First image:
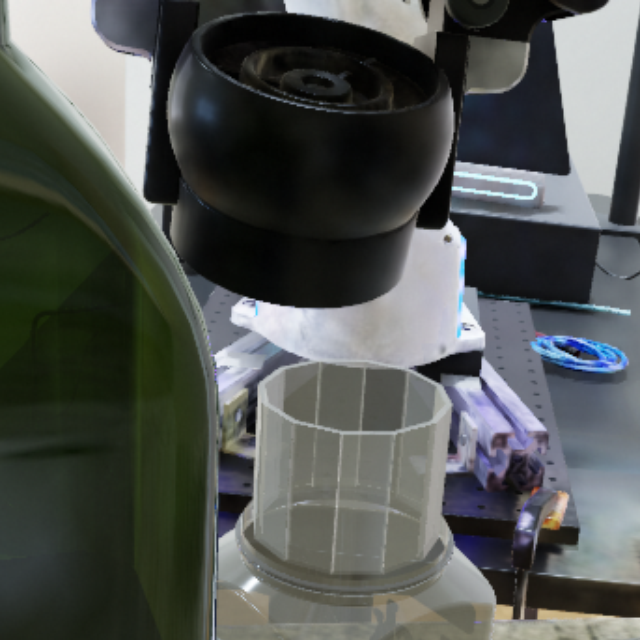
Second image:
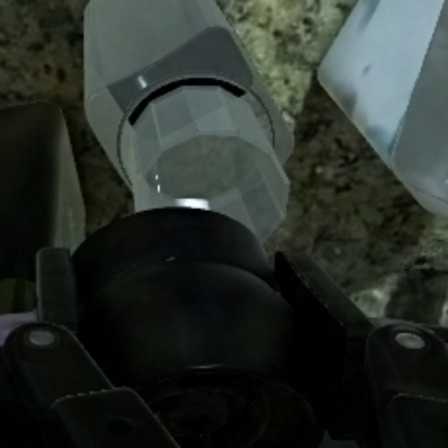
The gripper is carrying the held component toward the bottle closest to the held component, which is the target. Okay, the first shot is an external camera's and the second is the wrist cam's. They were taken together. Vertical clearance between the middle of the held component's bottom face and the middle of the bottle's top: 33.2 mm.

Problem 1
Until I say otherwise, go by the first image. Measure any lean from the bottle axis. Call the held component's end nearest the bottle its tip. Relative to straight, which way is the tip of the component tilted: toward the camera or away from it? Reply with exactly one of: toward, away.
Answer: away

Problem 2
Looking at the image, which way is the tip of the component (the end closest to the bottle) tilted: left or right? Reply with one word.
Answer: left

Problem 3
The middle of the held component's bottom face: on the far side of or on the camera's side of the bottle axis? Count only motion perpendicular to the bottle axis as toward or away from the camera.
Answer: Camera's side
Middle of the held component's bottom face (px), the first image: [289, 245]
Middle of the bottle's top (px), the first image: [354, 394]
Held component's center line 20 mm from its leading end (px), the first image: [305, 154]
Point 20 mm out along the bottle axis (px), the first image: [361, 305]
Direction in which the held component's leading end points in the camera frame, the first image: [-0.18, 0.82, 0.54]
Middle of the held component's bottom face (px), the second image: [164, 279]
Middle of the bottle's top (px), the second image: [211, 198]
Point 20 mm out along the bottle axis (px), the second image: [224, 239]
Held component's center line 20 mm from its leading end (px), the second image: [179, 354]
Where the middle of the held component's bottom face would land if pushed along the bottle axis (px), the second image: [151, 205]
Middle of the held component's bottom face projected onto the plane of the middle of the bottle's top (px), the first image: [281, 398]

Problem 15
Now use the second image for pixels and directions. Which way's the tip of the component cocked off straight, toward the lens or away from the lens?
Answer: Toward

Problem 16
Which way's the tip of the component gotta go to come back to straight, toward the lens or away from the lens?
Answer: Away
